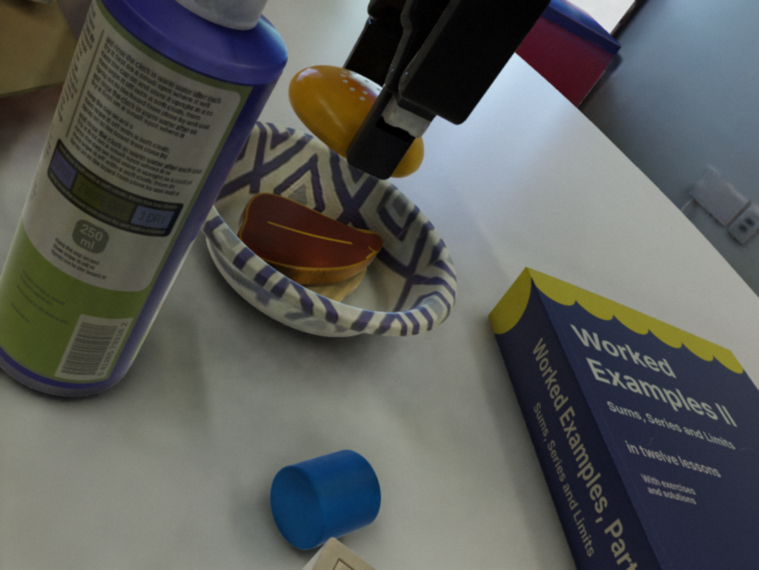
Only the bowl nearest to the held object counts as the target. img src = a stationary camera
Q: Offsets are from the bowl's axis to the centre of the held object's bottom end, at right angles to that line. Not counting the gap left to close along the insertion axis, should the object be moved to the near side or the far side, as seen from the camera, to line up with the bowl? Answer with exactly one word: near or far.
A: near

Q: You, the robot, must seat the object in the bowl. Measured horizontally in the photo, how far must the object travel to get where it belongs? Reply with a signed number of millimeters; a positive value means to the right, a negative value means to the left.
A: +11 mm

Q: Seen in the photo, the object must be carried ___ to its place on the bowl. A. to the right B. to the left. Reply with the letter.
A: A

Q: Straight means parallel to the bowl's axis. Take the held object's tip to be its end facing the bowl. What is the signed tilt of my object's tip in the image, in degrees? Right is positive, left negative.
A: -2°
